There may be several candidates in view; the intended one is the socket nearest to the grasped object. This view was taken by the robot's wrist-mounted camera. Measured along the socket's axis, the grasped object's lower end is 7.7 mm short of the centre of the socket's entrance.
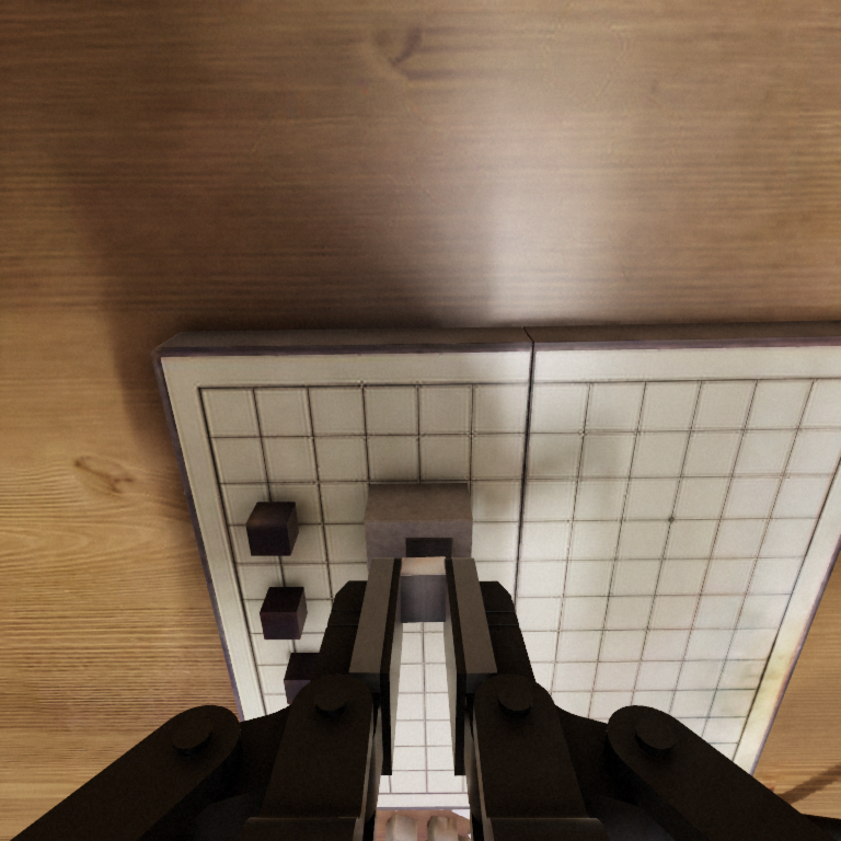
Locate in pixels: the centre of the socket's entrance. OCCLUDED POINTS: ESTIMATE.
[429, 557]

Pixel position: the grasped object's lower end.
[423, 579]

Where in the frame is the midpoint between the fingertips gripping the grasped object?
[423, 611]

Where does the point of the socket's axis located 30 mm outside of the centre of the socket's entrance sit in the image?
[430, 654]

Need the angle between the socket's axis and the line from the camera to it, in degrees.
39

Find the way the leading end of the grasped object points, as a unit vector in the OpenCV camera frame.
[0.01, -0.11, 0.99]

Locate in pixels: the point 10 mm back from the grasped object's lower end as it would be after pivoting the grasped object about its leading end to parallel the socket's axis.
[423, 610]

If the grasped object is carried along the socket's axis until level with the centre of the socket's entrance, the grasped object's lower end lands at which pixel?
[423, 558]

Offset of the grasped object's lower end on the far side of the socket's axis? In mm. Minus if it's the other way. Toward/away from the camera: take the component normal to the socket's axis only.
+0.3

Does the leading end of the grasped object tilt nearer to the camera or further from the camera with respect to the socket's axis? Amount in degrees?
18 deg further

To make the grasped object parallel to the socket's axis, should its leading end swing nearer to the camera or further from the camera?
Nearer

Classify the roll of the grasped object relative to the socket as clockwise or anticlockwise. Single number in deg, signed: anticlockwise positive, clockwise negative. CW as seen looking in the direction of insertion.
+1
